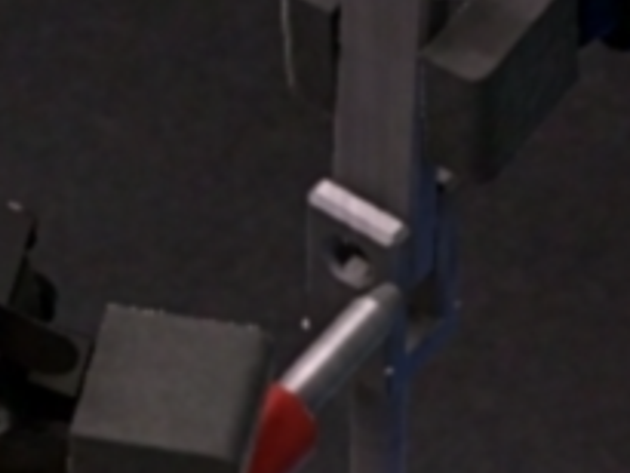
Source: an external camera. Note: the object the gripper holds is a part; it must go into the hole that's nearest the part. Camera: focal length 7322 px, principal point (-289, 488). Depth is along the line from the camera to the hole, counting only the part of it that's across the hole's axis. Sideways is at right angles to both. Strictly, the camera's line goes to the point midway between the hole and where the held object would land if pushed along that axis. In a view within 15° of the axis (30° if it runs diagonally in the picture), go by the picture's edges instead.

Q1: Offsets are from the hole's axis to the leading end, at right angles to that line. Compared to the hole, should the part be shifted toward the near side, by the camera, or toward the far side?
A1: Toward the far side, 5.2 mm.
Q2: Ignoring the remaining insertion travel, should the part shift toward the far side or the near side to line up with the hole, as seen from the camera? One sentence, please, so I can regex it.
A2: It should shift toward the far side.
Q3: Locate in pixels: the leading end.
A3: (394, 292)
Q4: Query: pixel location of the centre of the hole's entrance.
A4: (348, 260)
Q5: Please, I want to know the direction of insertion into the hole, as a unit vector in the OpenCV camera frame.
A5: [0.65, -0.61, 0.45]
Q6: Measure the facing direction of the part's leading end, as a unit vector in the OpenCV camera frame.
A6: [0.61, -0.61, 0.51]
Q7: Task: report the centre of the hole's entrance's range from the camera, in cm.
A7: 78.9 cm
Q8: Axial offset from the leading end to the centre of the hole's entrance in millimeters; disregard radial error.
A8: 2.0 mm
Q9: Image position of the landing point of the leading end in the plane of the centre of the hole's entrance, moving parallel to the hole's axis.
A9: (405, 281)
